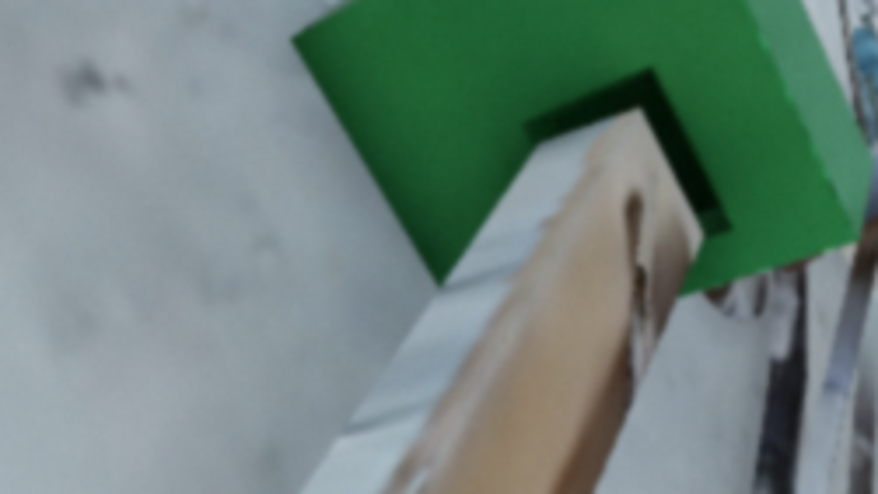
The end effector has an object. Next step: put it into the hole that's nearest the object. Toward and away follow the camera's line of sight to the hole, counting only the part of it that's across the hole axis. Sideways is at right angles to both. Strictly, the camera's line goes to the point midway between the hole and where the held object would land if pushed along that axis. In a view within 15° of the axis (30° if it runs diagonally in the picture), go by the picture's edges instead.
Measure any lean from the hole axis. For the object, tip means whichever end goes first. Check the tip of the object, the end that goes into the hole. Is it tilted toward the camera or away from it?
Toward the camera
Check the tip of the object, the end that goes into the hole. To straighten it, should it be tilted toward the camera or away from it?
Away from it
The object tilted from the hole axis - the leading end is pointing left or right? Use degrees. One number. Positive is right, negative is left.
1
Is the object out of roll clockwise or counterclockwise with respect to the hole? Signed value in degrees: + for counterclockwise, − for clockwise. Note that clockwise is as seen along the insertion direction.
-2
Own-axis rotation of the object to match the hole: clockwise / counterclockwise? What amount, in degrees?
Counterclockwise, 2°
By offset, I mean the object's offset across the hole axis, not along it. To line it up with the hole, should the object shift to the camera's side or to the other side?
the camera's side
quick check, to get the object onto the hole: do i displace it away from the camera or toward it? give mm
toward the camera, 2 mm
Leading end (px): (622, 187)
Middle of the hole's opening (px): (625, 176)
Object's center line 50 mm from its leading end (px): (520, 352)
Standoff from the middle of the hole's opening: 1 mm
